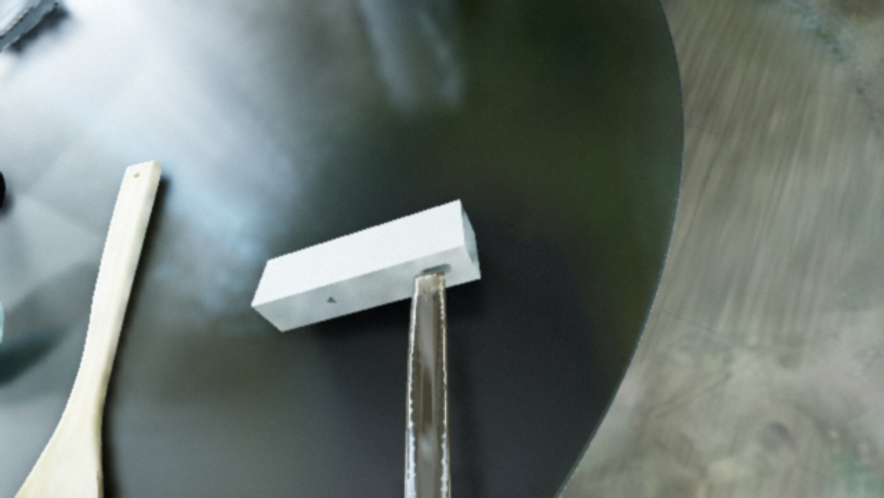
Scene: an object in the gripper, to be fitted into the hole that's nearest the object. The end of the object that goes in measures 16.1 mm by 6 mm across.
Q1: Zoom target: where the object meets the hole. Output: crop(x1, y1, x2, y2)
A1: crop(350, 230, 490, 370)
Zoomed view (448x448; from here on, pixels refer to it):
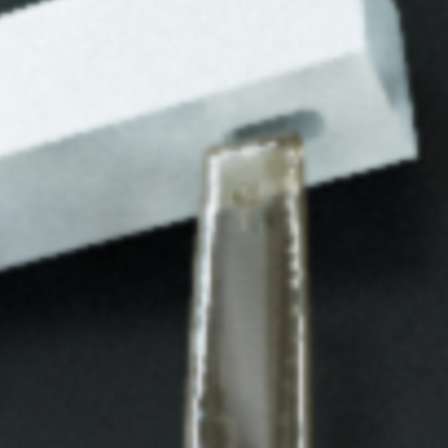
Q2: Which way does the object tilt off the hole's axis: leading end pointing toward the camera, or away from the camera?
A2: Away
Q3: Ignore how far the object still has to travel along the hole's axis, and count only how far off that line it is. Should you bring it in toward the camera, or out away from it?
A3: Out away from it
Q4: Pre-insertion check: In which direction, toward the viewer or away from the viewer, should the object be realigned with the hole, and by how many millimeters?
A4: Away from the viewer, 2.4 mm
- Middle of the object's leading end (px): [253, 146]
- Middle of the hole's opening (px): [274, 133]
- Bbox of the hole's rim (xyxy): [223, 109, 327, 156]
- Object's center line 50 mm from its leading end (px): [251, 416]
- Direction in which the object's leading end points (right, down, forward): [-0.02, -0.62, 0.78]
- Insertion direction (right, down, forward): [-0.03, -0.70, 0.71]
